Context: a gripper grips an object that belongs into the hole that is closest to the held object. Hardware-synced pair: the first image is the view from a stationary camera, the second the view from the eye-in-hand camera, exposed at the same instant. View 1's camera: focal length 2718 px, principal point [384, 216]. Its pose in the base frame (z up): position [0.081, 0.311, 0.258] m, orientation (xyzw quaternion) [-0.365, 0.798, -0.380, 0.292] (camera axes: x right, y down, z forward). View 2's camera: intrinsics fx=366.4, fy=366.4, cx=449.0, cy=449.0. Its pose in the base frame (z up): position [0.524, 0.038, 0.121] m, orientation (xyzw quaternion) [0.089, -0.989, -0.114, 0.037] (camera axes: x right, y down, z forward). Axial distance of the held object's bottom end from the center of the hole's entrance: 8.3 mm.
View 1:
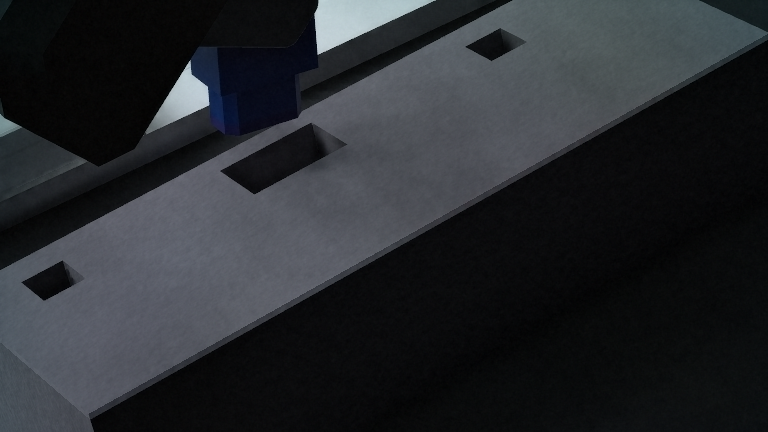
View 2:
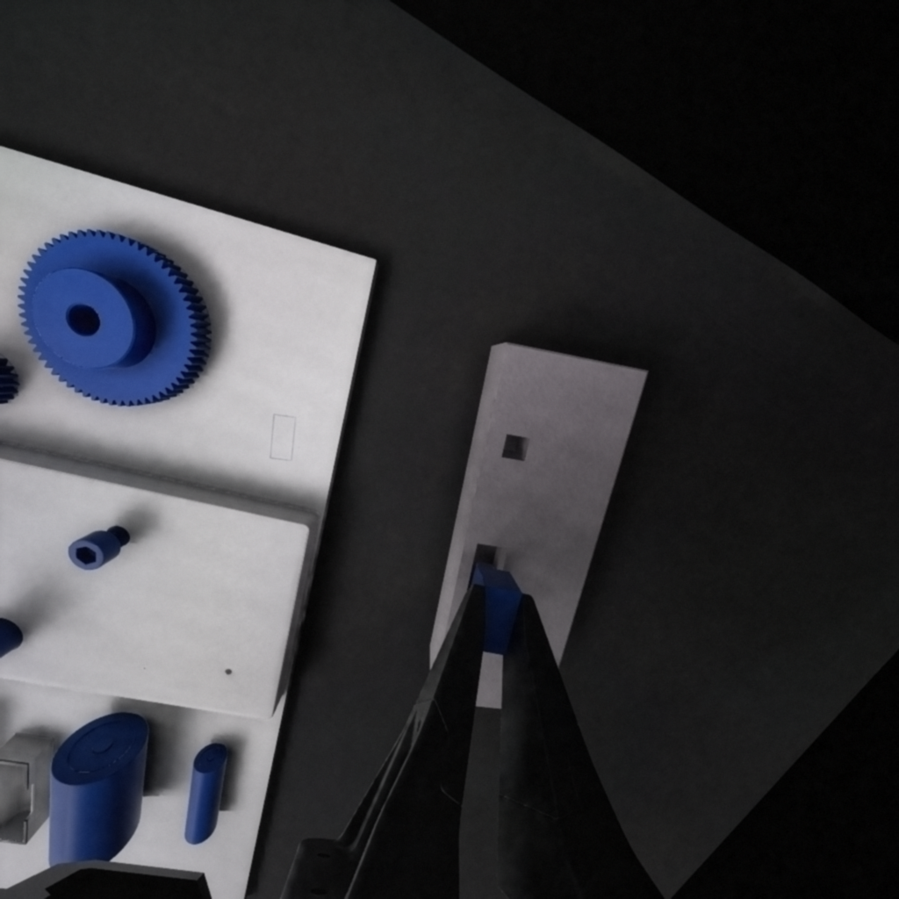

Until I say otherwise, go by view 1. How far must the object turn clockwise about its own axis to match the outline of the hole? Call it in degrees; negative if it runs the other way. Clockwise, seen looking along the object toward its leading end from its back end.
-3
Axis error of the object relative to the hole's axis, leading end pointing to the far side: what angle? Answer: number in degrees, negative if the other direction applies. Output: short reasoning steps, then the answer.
If it were straight, the object would be seen about 60° from end-on
It's seen about 64° from end-on
Its back end leans 64 - 60 = 4° to the far side, so its leading end points to the near side
So: -4
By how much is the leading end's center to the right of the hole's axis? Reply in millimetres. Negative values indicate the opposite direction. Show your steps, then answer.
Leading end at [258, 119], hole at [283, 157]
Gap along the axis ≈ 8.3 mm
Pushed straight in, it lands at [268, 155]
Its miss has a component of 14.2 px left
Scale that way ≈ 5.17 px/mm
Offset = 14.2 / 5.17 = 2.7 mm
So: -2.7
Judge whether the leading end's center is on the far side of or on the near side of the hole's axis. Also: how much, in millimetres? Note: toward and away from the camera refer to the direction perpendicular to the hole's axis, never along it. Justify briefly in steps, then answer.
View 1: leading end at [258, 119], hole at [283, 157]
View 2: leading end at [481, 584], hole at [487, 569]
Let g be the gap along the axis, d the offset away from view 1's camera, and s the offset to the right in view 1
s ≈ -2.8 mm
In view 1 it looks 8.3 mm out along the axis: 0.86 g + 0.52 d = 8.3
In view 2 it looks 4.5 mm out along the axis: 0.54 g - 0.66 d - 0.52 s = 4.5
Solving: g = 8.3 mm, d = 2.2 mm
So: far side, 2.2 mm
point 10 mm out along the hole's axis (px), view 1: [272, 114]
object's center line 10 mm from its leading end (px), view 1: [255, 72]
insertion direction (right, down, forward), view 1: [0.19, 0.82, 0.54]
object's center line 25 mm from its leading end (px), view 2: [495, 618]
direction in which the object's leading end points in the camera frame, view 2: [-0.09, -0.07, 0.99]
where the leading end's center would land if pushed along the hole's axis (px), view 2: [478, 572]
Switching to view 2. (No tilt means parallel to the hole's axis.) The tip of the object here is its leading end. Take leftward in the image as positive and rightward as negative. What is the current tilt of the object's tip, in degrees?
4°
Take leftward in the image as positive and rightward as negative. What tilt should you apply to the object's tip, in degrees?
-4°
